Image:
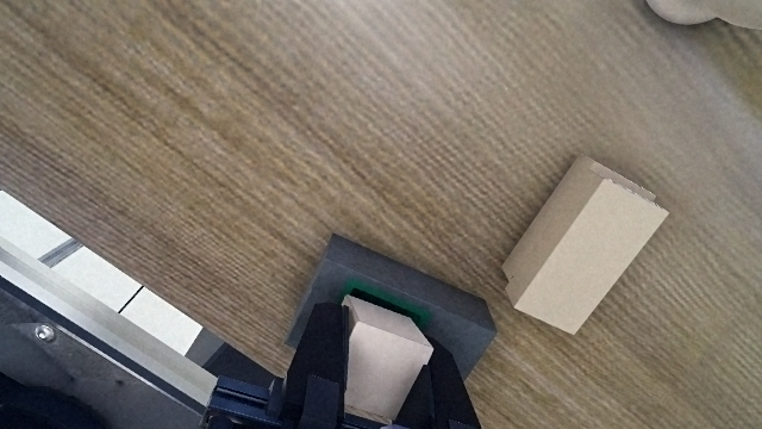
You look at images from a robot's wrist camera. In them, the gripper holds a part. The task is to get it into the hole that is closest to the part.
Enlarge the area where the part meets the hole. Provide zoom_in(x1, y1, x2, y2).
zoom_in(270, 230, 460, 420)
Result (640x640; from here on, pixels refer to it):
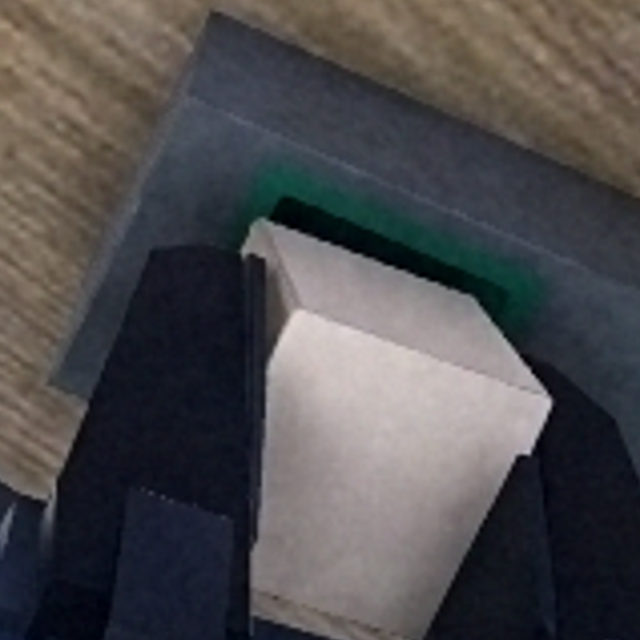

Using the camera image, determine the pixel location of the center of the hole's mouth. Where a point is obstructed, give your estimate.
(344, 338)

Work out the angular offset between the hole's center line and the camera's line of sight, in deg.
35°

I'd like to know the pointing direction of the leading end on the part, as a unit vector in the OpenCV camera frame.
[-0.21, -0.12, 0.97]

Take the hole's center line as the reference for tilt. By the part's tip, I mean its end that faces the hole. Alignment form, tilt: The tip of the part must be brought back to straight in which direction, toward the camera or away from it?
The tip must be brought back 14° toward the camera.

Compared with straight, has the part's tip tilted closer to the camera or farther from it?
Farther from the camera.

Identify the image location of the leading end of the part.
(321, 367)

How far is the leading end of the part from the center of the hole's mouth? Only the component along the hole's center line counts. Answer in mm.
6.0 mm

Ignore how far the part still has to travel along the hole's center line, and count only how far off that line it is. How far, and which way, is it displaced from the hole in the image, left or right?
2.7 mm left

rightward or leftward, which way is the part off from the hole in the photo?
leftward

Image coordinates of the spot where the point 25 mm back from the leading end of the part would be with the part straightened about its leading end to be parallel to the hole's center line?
(311, 514)

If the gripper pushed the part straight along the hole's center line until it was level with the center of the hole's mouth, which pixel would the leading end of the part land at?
(323, 338)

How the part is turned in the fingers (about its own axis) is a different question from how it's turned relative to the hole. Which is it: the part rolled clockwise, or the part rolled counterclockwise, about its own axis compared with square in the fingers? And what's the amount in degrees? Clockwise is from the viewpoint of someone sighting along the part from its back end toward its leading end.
clockwise, 1°

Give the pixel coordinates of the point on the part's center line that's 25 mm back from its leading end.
(362, 462)
